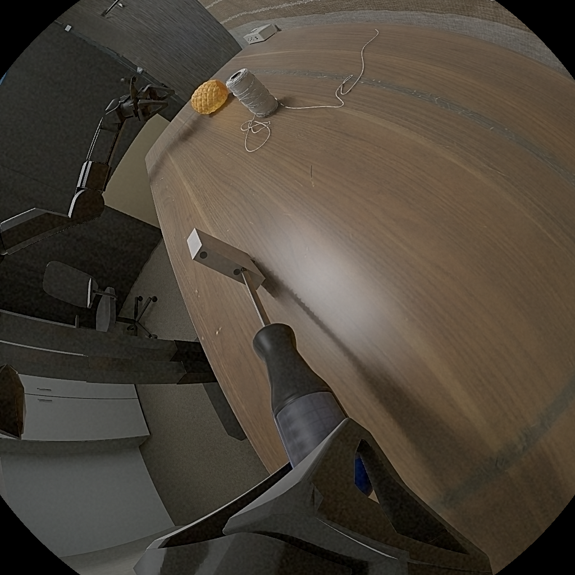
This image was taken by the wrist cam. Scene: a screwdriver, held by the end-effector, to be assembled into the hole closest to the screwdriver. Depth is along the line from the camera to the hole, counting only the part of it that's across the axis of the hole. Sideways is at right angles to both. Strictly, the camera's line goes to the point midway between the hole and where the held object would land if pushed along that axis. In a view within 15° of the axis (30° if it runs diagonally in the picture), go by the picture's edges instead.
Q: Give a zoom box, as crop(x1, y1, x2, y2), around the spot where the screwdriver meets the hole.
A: crop(190, 220, 290, 320)
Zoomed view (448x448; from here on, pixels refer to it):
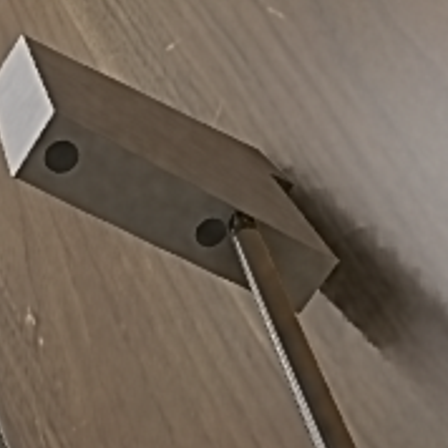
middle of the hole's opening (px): [211, 232]
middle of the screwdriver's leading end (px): [236, 212]
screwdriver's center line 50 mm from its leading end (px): [283, 328]
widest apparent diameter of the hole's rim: 33 px
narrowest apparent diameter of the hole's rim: 27 px
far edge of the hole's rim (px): [218, 244]
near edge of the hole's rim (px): [203, 220]
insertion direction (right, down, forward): [-0.45, -0.51, 0.73]
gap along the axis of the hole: 0.4 mm
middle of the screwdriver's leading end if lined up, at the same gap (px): [211, 233]
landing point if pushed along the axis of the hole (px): [235, 211]

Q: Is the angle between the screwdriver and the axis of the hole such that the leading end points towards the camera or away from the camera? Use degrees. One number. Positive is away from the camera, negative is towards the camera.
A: 6

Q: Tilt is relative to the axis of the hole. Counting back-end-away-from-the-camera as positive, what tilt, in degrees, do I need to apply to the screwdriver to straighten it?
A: 6 degrees

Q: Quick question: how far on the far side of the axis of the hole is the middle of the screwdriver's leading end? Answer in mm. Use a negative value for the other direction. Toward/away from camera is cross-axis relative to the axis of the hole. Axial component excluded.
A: -0.9

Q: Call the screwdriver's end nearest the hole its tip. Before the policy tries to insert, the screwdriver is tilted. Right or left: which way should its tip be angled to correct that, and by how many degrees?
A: Left, 6 degrees
